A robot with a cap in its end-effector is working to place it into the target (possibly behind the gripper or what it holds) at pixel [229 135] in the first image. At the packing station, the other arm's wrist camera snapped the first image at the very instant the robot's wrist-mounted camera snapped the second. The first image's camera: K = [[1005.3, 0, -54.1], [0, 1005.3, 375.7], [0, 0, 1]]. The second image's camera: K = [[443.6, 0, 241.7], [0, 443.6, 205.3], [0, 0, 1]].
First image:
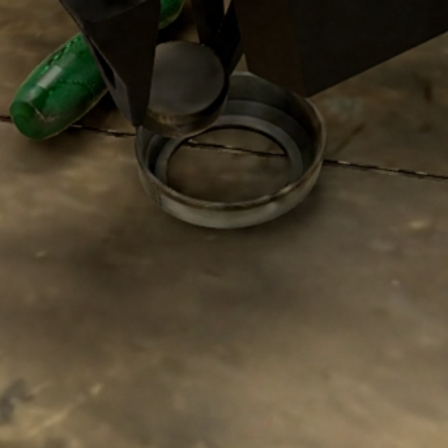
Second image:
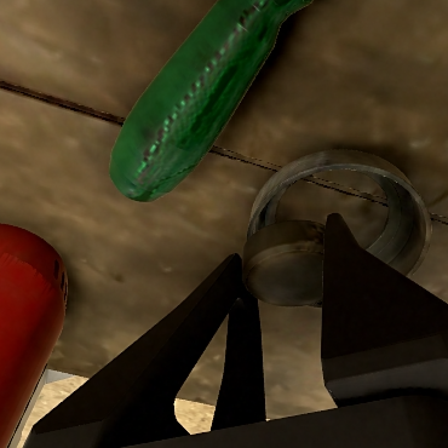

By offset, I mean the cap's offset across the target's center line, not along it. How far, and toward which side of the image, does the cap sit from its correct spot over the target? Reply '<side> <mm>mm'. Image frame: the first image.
left 17.0mm

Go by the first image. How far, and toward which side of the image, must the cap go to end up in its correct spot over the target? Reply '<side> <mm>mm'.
right 17.0mm

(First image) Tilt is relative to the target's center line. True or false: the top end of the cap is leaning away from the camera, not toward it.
False

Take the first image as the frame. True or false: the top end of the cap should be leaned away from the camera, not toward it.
True

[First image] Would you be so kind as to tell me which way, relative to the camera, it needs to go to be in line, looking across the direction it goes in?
Toward the camera

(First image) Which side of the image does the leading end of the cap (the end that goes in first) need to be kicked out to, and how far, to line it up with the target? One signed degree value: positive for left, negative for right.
-4°
